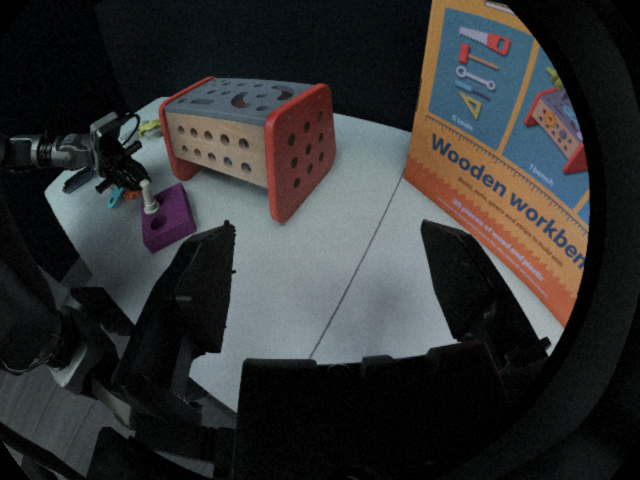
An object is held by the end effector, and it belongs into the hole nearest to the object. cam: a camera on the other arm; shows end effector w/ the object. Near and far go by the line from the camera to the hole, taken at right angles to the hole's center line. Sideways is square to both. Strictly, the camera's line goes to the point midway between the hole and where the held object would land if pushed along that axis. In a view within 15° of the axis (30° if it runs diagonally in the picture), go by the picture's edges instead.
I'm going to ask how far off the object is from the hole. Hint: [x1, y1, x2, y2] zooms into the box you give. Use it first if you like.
[110, 150, 210, 250]
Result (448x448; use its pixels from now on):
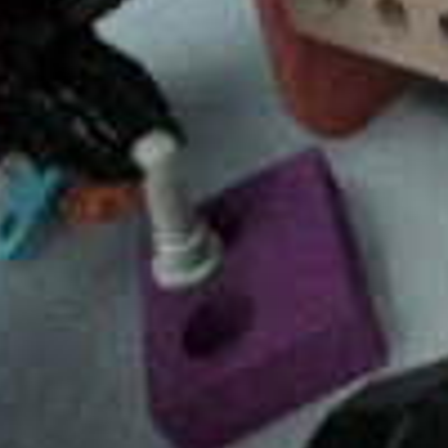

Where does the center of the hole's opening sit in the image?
x=207, y=237

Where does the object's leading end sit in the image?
x=190, y=265

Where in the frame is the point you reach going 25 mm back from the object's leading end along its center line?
x=174, y=216

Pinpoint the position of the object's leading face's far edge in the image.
x=178, y=243

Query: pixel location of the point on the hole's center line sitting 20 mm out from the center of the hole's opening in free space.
x=184, y=199

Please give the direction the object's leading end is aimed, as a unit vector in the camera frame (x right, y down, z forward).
[-0.24, 0.60, 0.76]

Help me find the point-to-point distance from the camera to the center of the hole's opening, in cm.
46.5 cm

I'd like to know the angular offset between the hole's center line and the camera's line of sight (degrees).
57

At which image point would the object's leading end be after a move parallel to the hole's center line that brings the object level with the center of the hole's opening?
x=193, y=271

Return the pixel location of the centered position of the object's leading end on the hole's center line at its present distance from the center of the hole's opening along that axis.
x=204, y=232

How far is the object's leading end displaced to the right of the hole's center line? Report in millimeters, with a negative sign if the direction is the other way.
-11

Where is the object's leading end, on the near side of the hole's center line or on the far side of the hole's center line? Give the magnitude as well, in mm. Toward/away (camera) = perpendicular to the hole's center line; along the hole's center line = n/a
Unclear from this view: somewhere between 21 mm to the near side and 7 mm to the near side. I'd look again from closer, or from another side.

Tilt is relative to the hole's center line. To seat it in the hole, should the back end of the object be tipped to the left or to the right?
left
